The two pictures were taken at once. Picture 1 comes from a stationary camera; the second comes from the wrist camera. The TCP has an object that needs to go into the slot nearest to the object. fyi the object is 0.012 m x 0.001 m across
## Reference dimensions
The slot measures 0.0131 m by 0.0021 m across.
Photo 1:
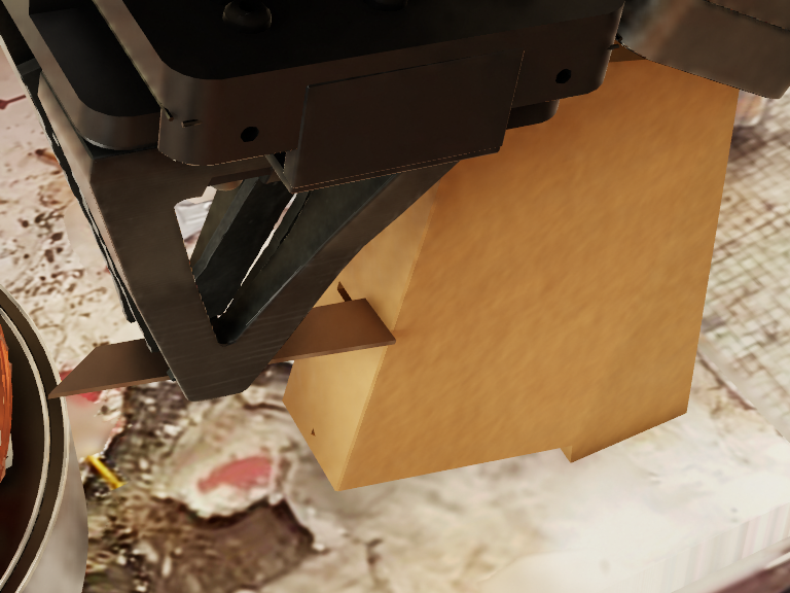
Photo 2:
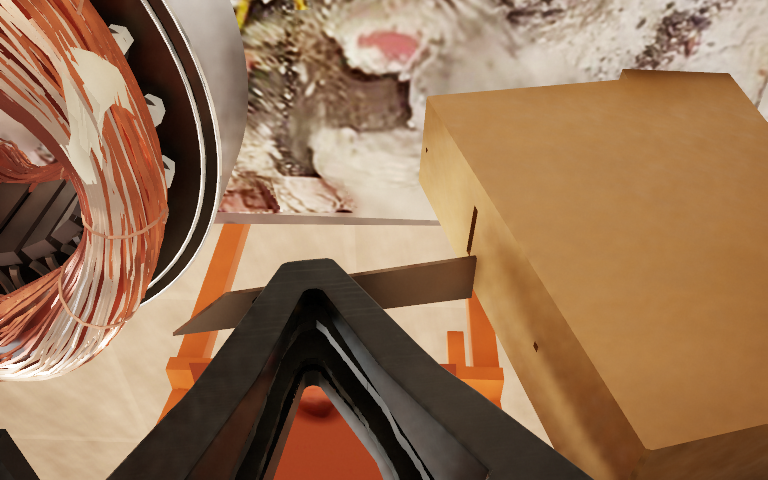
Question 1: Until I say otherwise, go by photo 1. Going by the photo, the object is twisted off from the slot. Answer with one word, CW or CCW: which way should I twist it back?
CW
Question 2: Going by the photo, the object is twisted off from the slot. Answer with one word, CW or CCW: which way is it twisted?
CCW
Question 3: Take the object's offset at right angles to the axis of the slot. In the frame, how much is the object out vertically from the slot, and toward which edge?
3.0 mm, toward the bottom edge
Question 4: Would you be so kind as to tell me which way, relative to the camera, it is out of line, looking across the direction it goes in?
Toward the camera
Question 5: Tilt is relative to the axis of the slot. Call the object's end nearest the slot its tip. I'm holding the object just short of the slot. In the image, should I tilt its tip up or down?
Down
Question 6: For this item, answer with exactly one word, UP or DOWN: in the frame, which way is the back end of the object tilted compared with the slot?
DOWN
